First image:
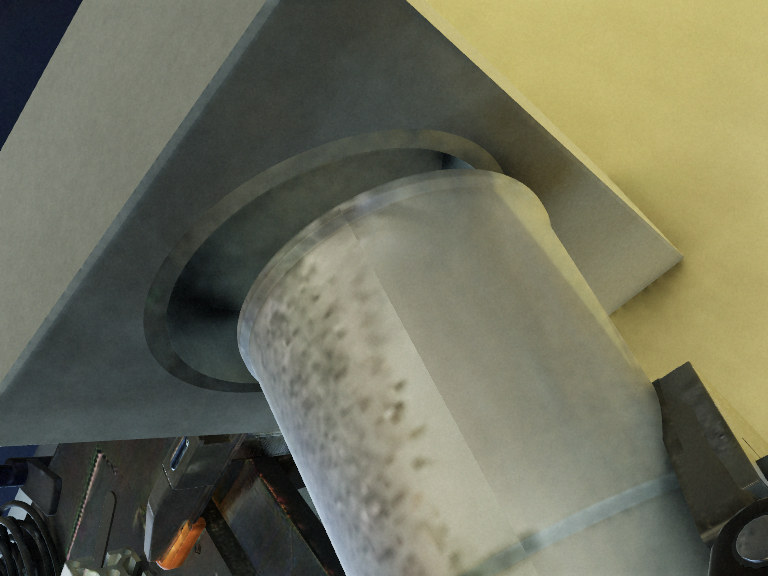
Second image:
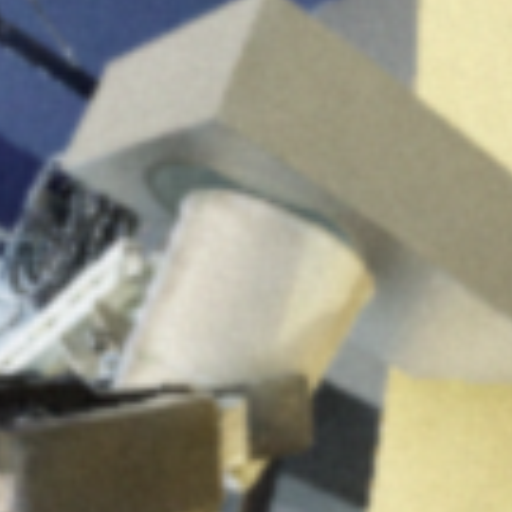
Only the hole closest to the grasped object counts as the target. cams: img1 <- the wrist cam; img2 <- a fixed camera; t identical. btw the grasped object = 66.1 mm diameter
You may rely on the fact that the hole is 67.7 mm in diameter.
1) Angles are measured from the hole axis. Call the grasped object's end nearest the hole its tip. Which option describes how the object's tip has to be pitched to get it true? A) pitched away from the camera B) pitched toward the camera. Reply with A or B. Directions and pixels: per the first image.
B
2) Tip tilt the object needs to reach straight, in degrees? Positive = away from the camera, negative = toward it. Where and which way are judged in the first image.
-5°
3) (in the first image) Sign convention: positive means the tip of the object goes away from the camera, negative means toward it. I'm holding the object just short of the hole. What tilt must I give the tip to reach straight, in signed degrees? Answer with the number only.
-5
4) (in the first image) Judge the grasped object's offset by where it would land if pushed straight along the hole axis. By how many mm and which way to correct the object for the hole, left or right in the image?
8.4 mm left
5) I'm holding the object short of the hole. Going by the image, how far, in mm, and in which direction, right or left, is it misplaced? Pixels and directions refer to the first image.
8.4 mm, right
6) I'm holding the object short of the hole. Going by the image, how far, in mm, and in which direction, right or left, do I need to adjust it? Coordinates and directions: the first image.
8.4 mm, left
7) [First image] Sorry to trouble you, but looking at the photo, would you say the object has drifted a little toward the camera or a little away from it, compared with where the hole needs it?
away
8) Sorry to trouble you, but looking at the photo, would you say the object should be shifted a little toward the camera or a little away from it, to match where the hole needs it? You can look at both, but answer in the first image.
toward
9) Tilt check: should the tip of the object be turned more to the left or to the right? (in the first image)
left
